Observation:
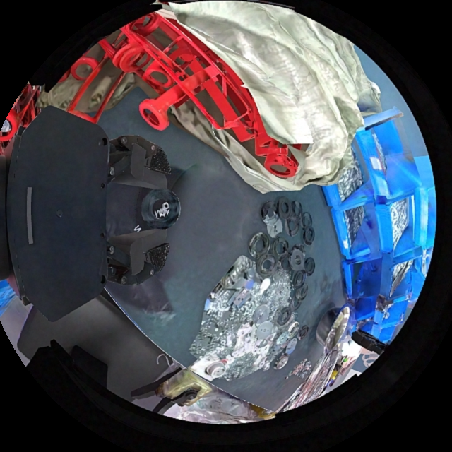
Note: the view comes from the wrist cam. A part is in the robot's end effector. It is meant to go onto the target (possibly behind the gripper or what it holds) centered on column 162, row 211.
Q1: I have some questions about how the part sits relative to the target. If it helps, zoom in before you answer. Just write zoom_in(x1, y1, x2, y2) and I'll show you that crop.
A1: zoom_in(120, 160, 220, 260)
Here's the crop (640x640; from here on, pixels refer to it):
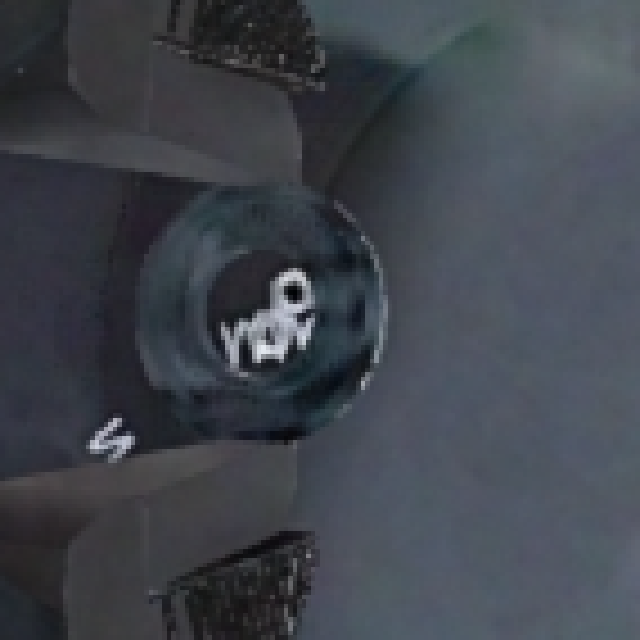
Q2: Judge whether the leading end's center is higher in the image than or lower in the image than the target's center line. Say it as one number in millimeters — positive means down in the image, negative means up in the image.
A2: -0.5
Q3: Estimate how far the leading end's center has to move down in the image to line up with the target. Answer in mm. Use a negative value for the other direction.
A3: 0.5
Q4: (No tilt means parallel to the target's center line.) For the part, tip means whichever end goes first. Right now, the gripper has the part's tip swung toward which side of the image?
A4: Right
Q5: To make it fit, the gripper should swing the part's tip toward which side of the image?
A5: Left
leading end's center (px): (262, 312)
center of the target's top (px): (271, 331)
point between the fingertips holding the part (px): (286, 312)
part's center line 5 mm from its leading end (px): (253, 311)
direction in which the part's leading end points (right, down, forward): [-0.04, -0.08, 1.00]
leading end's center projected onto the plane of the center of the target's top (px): (246, 327)
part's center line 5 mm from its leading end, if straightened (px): (266, 308)
